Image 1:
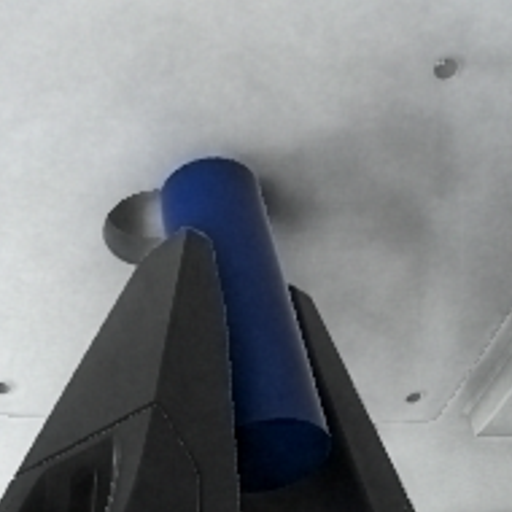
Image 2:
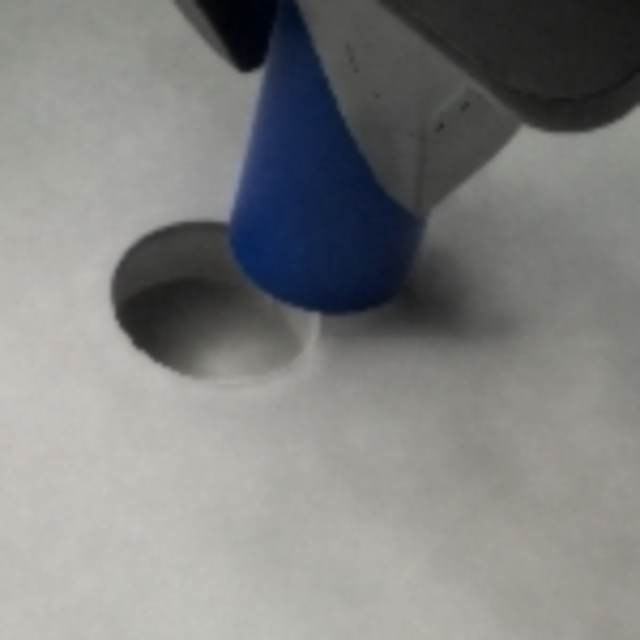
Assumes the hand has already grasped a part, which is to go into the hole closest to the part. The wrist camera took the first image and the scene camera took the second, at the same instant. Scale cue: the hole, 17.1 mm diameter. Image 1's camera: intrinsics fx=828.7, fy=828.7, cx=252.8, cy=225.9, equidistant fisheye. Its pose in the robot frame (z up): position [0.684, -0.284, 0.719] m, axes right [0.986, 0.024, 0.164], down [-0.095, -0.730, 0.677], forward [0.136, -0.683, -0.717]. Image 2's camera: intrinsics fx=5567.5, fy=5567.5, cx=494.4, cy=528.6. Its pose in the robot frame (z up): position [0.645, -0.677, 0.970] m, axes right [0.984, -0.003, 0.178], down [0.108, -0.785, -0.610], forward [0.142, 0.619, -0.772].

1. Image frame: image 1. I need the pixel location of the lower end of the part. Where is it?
[209, 195]
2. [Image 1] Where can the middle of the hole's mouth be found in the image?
[156, 230]
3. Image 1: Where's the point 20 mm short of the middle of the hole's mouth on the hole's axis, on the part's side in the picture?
[167, 323]
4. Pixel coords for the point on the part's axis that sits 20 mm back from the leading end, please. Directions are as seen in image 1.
[228, 286]
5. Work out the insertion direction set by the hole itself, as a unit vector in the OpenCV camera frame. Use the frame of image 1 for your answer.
[-0.16, -0.68, 0.72]
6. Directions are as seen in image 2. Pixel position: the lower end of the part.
[322, 246]
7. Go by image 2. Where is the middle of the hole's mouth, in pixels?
[216, 299]
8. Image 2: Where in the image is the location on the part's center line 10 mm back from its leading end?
[342, 165]
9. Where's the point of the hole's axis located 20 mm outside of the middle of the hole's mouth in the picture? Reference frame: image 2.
[251, 139]
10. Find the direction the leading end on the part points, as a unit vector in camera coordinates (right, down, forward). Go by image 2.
[-0.19, 0.62, 0.76]
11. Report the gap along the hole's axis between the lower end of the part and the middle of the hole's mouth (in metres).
0.000
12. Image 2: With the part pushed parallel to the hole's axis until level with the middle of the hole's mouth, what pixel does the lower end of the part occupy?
[321, 249]
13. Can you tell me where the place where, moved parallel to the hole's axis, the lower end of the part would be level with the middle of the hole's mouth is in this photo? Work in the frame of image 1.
[208, 194]
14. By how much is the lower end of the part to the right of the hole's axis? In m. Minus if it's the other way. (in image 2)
0.008
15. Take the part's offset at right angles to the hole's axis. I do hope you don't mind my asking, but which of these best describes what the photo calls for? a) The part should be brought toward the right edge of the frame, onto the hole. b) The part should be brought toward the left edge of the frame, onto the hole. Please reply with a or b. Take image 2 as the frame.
b
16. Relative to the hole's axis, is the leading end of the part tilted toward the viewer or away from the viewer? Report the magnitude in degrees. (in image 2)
1° toward
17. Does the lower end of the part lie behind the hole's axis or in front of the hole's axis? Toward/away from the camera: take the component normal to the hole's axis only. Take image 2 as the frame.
behind
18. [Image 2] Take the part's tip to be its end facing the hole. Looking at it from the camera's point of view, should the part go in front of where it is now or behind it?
front
